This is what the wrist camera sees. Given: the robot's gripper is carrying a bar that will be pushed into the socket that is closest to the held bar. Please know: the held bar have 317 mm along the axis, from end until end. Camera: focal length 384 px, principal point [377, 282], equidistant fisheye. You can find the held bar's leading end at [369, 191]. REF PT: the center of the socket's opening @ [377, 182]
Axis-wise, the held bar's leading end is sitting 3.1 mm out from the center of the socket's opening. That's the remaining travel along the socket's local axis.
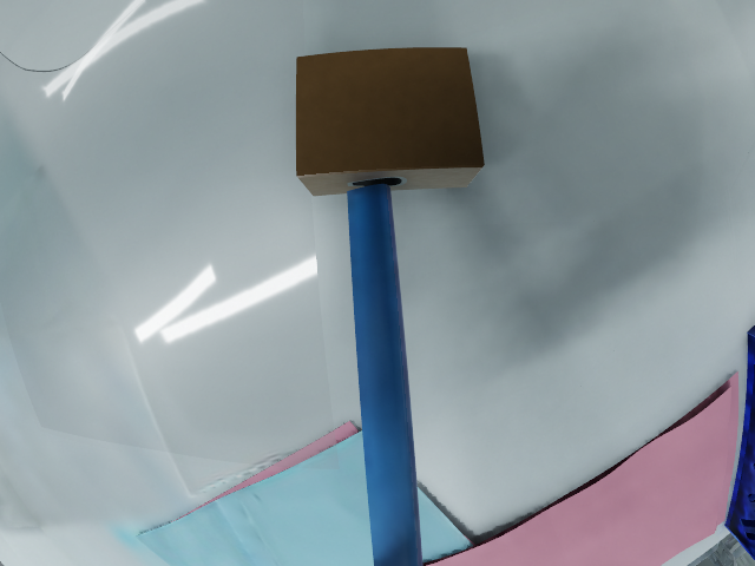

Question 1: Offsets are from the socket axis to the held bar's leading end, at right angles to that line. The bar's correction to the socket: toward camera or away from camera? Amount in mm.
Away from camera, 2.2 mm.

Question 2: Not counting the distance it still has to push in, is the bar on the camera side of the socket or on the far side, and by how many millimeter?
On the camera side, 2.2 mm.

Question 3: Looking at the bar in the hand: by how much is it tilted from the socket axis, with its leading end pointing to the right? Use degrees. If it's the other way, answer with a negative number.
-1

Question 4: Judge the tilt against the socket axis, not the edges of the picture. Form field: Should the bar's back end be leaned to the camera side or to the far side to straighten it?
The back end should be leaned 15° to the far side.

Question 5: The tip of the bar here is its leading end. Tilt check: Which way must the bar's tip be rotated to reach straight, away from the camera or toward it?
The tip must be rotated 15° toward the camera.

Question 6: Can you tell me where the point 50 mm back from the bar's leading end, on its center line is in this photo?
[382, 360]

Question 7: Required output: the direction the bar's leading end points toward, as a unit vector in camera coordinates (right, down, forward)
[-0.08, -0.96, 0.27]

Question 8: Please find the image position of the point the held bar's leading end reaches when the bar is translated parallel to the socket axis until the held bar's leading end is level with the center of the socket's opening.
[368, 181]
